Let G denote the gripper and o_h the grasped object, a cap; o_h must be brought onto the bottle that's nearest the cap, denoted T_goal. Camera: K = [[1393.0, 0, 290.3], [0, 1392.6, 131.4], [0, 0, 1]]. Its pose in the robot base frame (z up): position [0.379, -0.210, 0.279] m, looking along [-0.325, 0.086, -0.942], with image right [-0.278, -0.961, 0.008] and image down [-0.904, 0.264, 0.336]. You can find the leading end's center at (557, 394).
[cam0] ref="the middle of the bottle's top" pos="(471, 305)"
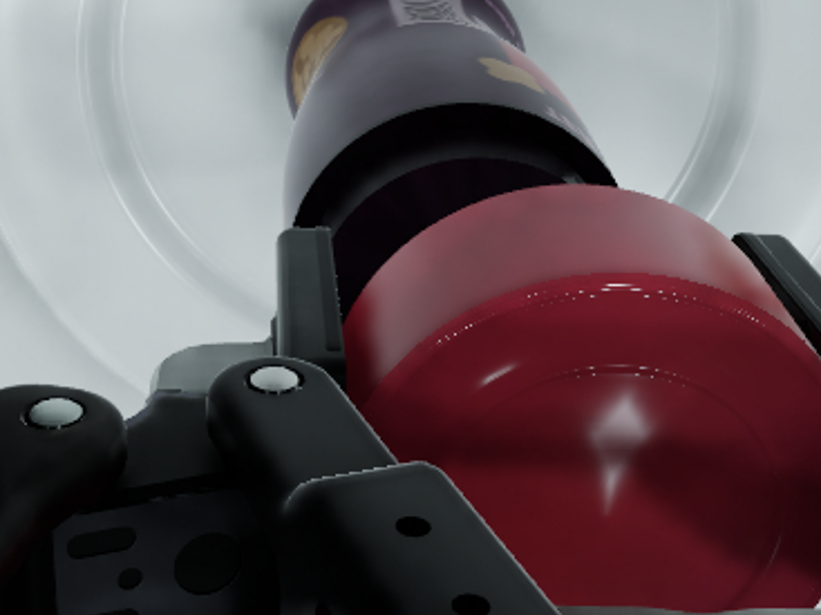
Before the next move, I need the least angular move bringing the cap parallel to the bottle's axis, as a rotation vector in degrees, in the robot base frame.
[1, 1, 0]
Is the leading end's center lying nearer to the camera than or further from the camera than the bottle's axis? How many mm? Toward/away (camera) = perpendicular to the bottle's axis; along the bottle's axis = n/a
nearer, 5 mm
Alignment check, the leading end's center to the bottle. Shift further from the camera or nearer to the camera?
further
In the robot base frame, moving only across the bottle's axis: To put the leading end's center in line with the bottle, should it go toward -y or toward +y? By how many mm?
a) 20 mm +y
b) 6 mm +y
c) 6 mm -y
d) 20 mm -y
b
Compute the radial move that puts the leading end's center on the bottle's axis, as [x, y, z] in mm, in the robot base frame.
[-4.9, 6.2, 0.0]
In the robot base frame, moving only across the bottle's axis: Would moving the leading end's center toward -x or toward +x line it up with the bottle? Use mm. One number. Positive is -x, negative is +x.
5
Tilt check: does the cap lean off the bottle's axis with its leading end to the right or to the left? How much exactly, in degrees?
right, 1°
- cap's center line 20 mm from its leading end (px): (595, 506)
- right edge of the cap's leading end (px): (784, 327)
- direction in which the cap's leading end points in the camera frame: [0.00, -0.36, 0.93]
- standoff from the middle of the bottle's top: 34 mm
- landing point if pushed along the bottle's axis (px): (508, 261)
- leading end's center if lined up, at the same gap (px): (511, 446)
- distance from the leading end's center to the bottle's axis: 8 mm
